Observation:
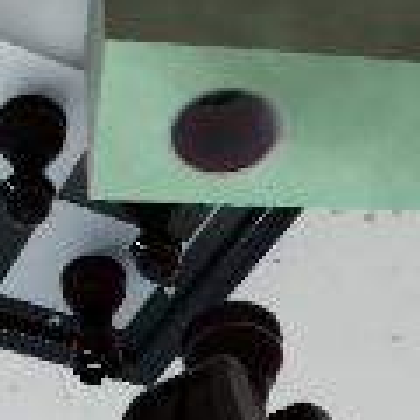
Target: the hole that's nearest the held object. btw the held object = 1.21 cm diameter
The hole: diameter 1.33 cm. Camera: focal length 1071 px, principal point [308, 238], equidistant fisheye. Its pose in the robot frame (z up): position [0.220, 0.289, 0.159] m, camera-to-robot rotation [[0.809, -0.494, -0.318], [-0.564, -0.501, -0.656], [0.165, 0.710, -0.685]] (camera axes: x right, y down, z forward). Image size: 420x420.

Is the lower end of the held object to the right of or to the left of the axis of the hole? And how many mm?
left, 3.3 mm
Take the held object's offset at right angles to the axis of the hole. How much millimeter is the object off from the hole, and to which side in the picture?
3.3 mm to the left
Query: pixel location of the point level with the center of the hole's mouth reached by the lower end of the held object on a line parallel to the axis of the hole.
[207, 192]
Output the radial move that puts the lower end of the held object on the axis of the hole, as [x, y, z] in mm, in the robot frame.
[7.9, 6.4, 0.0]
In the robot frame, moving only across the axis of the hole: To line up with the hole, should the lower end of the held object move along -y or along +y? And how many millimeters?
+y, 6.4 mm
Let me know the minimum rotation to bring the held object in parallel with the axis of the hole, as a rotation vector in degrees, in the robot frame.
[0, -2, 0]
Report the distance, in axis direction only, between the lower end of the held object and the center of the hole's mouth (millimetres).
24.0 mm
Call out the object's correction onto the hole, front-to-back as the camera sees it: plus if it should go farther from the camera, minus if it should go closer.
-9.6 mm
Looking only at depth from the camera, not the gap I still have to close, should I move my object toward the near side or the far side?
Toward the near side.
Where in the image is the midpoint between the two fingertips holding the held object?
[227, 413]
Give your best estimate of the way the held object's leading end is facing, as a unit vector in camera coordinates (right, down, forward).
[-0.19, -0.69, 0.70]
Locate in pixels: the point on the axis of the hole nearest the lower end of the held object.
[249, 274]
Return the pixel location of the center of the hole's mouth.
[224, 133]
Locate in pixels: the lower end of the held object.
[228, 333]
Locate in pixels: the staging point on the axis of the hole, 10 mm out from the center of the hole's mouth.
[234, 187]
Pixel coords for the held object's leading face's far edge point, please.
[234, 366]
